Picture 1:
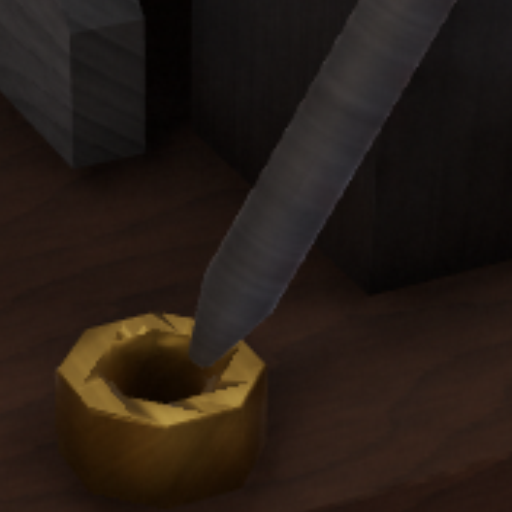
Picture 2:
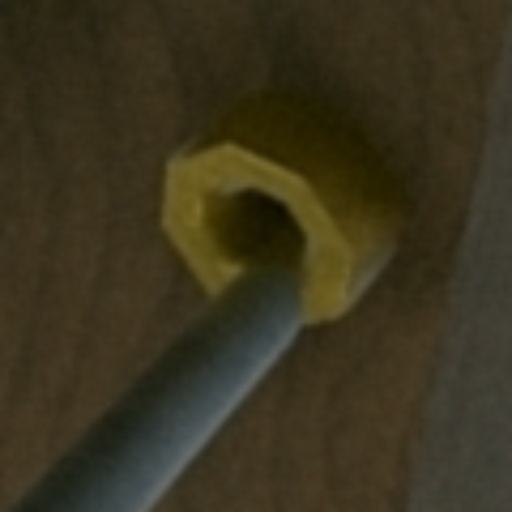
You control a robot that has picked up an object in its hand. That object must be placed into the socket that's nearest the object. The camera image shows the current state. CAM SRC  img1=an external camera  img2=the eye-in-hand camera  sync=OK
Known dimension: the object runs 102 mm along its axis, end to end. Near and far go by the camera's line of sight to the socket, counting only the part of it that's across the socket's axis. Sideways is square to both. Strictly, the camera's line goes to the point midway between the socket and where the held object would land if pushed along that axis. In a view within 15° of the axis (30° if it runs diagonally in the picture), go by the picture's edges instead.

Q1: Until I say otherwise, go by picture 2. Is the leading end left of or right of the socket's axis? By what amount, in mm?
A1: Right, 3.8 mm

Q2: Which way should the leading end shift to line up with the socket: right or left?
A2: Left

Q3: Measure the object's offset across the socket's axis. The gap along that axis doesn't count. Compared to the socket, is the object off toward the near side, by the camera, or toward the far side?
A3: Toward the near side, 2.8 mm.

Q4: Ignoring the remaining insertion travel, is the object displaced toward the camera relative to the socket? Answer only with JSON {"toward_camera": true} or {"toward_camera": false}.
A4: {"toward_camera": true}

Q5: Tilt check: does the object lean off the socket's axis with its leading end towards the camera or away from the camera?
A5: Away
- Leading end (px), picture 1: [198, 361]
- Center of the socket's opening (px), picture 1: [160, 366]
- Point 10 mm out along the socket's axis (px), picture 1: [160, 260]
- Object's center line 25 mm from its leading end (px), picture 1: [348, 101]
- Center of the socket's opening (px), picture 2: [253, 239]
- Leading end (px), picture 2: [288, 278]
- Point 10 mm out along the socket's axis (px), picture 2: [182, 318]
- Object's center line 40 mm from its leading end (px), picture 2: [105, 481]
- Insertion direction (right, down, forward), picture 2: [0.57, -0.56, 0.60]
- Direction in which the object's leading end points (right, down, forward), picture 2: [0.37, -0.28, 0.89]
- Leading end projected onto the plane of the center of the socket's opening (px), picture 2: [309, 255]
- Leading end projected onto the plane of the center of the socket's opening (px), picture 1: [198, 392]
